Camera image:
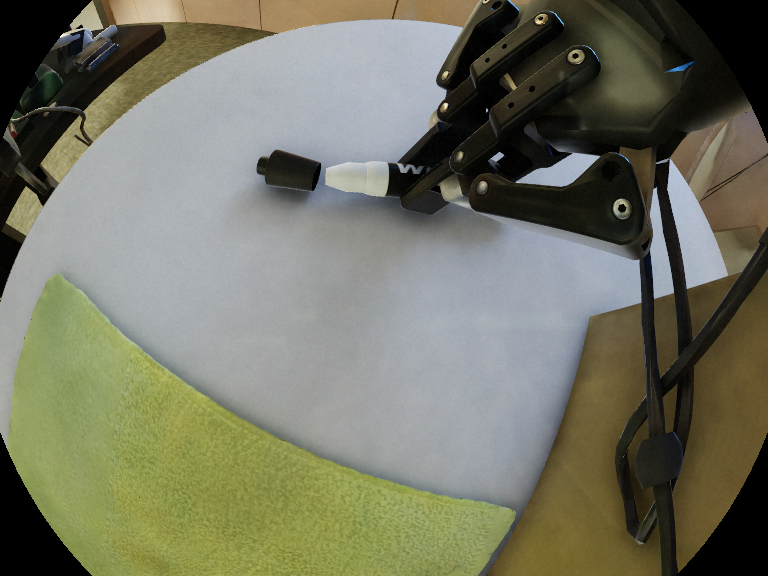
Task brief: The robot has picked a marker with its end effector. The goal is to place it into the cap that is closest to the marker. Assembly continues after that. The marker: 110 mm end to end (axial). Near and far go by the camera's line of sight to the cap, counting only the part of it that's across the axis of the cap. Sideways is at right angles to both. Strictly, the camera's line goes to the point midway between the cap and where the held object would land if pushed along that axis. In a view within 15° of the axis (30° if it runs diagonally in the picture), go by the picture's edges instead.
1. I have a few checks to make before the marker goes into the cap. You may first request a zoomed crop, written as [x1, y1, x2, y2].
[290, 110, 450, 270]
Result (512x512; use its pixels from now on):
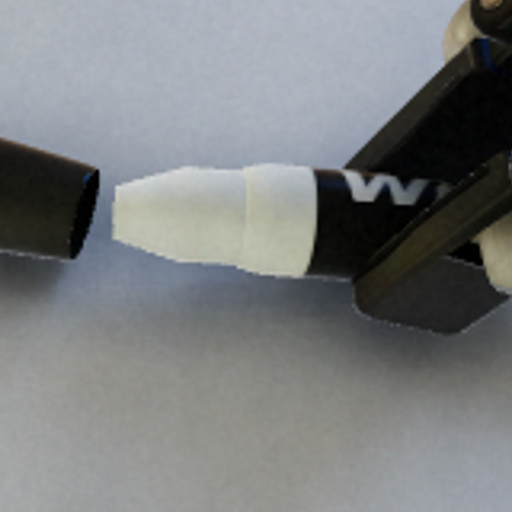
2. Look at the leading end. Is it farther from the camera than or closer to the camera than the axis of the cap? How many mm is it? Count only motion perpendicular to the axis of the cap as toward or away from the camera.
Can't tell exactly from this view: probably between 10.0 mm closer and 1.0 mm farther. I'd look again from closer, or from another side.
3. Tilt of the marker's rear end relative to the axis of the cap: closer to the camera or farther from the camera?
farther
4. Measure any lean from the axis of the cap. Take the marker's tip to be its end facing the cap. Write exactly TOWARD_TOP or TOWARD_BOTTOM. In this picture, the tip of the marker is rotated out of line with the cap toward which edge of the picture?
TOWARD_BOTTOM
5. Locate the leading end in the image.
x=114, y=212
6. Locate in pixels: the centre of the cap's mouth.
x=82, y=214
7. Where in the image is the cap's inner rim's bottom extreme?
x=70, y=260
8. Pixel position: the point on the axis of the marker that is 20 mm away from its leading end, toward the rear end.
x=247, y=218
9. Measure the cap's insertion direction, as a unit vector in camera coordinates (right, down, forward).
[-0.96, -0.25, -0.15]
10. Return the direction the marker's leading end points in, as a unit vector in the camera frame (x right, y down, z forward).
[-0.97, 0.01, -0.23]
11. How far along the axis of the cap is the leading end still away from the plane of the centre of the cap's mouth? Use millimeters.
5.3 mm
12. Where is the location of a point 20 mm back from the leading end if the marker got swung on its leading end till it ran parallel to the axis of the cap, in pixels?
x=244, y=246
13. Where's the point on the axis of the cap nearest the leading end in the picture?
x=115, y=222
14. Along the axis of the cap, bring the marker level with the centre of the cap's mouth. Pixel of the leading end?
x=80, y=204
